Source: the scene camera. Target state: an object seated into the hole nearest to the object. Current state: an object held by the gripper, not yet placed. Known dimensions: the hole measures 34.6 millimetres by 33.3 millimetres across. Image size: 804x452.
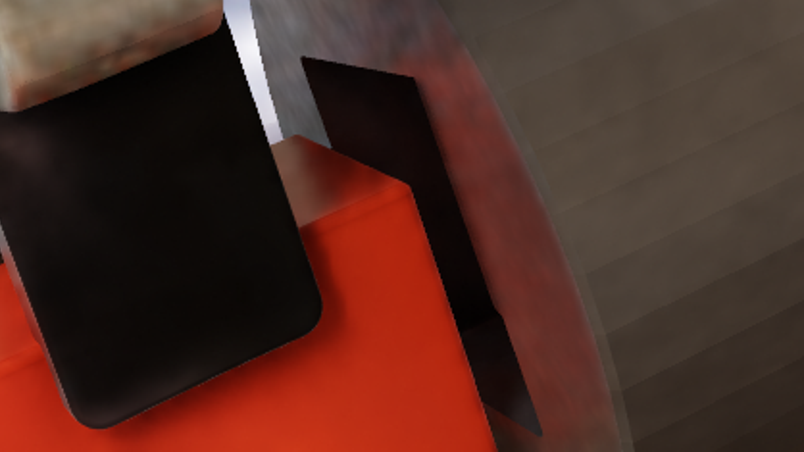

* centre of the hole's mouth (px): (411, 232)
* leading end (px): (398, 295)
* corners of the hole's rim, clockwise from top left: (298, 55), (419, 78), (545, 441), (405, 354)
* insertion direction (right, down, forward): [0.88, -0.36, 0.30]
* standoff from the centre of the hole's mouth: 3.3 mm
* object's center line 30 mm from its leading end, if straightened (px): (96, 433)
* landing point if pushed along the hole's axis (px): (429, 280)
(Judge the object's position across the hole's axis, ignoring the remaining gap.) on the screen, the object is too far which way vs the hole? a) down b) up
a
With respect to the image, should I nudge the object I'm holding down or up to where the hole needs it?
up
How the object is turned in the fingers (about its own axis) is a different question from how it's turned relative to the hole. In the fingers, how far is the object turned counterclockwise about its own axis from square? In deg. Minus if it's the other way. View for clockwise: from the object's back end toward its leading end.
-2
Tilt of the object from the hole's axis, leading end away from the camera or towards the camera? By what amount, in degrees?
away, 1°
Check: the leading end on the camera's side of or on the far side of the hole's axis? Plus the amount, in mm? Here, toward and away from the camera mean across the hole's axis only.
far side, 1.3 mm
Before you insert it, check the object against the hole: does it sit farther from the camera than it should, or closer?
Farther
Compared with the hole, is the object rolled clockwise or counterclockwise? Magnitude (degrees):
clockwise, 3°
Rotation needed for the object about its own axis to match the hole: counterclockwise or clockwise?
counterclockwise
